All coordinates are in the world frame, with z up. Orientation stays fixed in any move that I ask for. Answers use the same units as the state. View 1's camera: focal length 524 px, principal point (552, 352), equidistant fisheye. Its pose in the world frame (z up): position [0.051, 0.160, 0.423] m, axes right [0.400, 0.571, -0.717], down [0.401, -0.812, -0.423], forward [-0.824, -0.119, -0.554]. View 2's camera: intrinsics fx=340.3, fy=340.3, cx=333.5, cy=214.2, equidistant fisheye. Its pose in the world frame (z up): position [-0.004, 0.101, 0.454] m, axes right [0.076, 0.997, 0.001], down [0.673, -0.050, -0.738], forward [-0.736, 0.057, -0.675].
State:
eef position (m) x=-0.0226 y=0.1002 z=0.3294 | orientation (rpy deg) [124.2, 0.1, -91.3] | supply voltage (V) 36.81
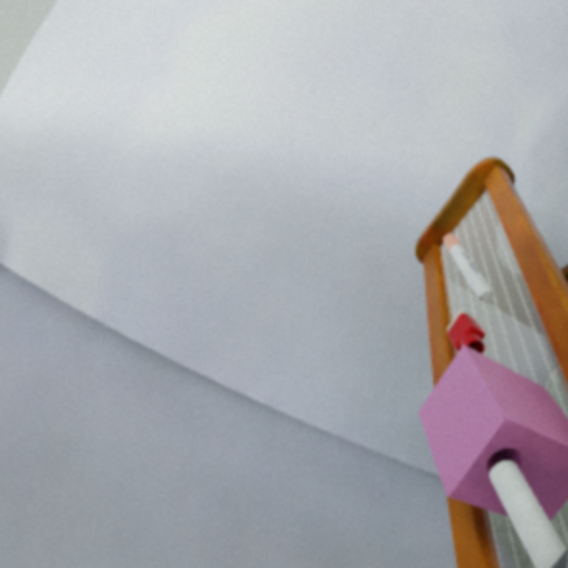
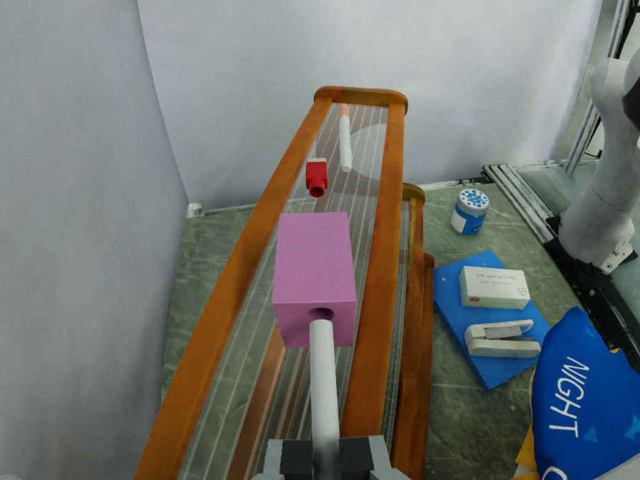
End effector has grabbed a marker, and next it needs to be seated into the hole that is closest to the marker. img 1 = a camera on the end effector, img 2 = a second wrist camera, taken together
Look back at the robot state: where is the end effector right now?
x=-0.0226 y=0.1002 z=0.3294
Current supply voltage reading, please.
36.81 V
